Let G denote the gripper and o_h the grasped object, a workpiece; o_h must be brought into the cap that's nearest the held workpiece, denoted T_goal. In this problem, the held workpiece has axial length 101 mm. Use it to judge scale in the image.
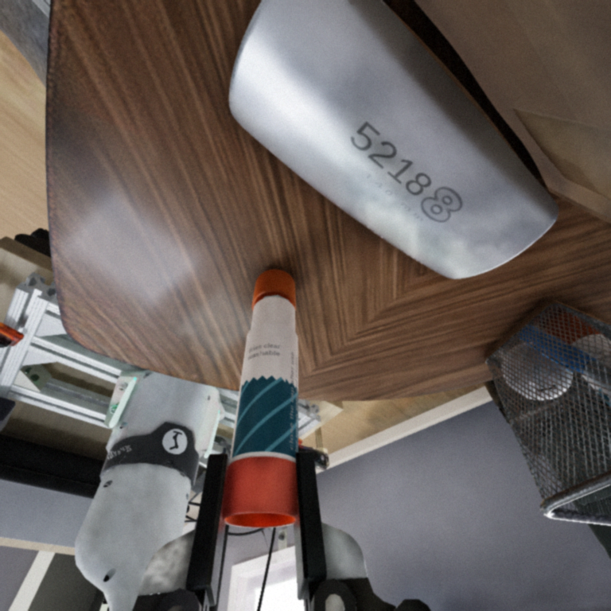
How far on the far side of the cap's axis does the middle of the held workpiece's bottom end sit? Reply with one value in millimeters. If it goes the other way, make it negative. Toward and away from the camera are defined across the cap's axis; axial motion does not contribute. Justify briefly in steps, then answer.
Leading end at (274, 306), cap at (273, 307)
Gap along the axis ≈ 7.7 mm
Pushed straight in, it lands at (275, 298)
Its miss has a component of 9.2 px nearer to the camera
Scale that way ≈ 1.33 px/mm
Offset = 9.2 / 1.33 = 6.9 mm
Answer: -6.9

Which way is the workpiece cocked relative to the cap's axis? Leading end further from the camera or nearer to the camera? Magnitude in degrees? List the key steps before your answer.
If it were straight, the workpiece would be seen about 39° from end-on
It's seen about 46° from end-on
Its tail end leans 46 - 39 = 7° further from the camera, so its leading end points nearer to the camera
Answer: Nearer, 7°

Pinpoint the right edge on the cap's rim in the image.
(293, 308)

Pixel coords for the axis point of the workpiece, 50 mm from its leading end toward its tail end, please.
(269, 385)

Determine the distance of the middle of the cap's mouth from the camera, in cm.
18.9 cm

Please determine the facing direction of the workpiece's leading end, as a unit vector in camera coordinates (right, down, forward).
[-0.02, -0.72, 0.69]

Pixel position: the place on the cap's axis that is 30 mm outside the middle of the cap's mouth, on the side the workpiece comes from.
(271, 343)

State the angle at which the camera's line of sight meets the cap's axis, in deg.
39°

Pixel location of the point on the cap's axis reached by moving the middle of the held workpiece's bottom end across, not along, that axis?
(273, 315)

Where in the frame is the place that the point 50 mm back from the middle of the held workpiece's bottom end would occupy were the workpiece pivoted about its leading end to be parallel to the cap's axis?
(269, 377)

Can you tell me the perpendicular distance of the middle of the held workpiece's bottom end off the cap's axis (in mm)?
6.9 mm
